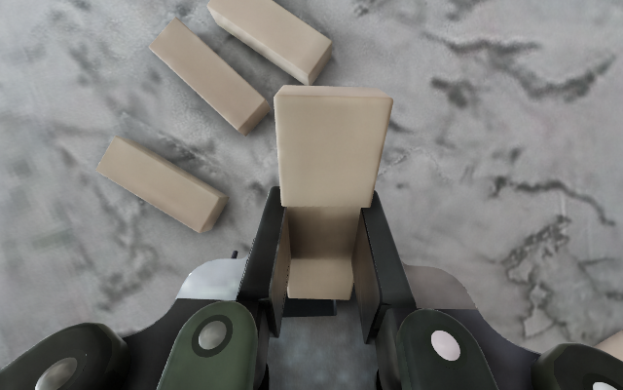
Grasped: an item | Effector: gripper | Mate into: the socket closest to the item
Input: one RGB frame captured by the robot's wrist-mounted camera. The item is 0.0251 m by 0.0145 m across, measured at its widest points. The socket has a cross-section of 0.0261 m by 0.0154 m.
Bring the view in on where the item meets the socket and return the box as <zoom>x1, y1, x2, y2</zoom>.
<zoom>180, 0, 540, 360</zoom>
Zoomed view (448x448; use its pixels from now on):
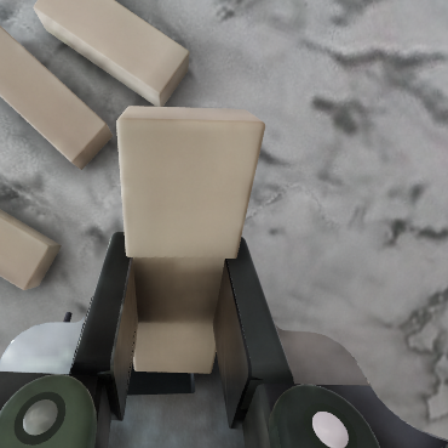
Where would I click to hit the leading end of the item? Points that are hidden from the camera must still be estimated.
(172, 353)
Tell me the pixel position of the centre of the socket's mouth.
(154, 371)
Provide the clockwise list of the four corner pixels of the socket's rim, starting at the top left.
(118, 352), (191, 350), (195, 393), (111, 395)
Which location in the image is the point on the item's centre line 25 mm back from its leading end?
(176, 302)
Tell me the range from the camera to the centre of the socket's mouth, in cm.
10.0 cm
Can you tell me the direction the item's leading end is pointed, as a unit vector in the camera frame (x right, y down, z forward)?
[-0.02, 0.82, 0.57]
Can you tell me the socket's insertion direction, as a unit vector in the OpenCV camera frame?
[0.05, 0.86, 0.51]
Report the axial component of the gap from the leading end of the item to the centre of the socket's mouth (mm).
2.5 mm
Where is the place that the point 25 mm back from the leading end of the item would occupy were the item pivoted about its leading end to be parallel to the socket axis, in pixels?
(170, 298)
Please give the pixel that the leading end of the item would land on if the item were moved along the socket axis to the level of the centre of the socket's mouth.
(172, 357)
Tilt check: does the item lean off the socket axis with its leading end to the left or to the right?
Left
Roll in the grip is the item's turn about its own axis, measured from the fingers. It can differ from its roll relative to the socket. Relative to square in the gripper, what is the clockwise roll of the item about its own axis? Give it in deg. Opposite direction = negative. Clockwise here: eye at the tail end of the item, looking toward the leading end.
-0.5
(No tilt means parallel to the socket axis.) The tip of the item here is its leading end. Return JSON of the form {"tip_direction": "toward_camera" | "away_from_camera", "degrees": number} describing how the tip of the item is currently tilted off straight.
{"tip_direction": "away_from_camera", "degrees": 4.0}
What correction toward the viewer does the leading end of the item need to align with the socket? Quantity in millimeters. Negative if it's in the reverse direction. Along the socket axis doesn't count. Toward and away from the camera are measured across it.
4.5
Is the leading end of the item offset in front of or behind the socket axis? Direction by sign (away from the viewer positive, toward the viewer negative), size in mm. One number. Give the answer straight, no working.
4.5
